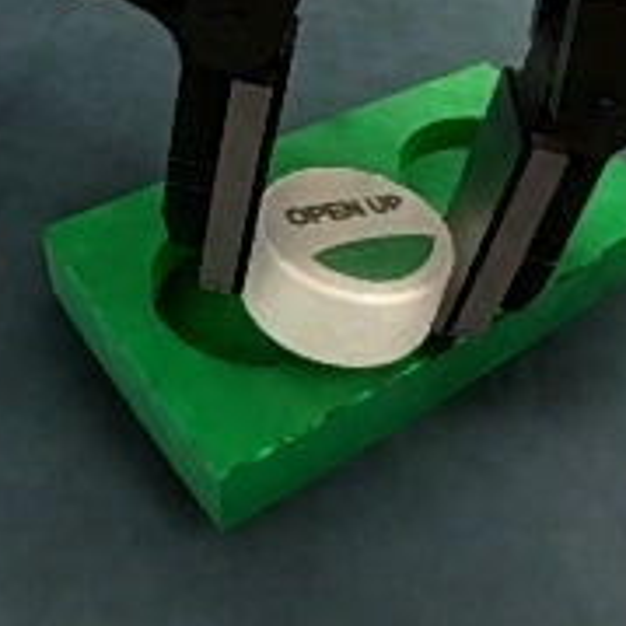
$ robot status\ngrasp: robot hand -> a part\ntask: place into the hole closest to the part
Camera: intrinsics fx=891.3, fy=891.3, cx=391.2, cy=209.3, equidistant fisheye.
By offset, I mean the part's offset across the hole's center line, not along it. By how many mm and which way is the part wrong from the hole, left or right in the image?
12.6 mm right
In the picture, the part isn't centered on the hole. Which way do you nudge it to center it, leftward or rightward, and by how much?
Leftward, 12.6 mm
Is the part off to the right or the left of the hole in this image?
The right
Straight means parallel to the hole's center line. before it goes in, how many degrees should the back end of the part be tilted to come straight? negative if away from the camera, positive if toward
+3.6°
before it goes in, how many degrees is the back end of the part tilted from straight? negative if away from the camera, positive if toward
-3.6°
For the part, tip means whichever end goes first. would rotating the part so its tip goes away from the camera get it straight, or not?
yes
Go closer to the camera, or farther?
Farther.
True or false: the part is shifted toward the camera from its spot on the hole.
True
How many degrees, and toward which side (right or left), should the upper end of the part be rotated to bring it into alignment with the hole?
7.6° to the left
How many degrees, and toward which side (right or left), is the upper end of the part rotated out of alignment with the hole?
7.6° to the right
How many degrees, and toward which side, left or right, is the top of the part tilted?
7.6 degrees, right
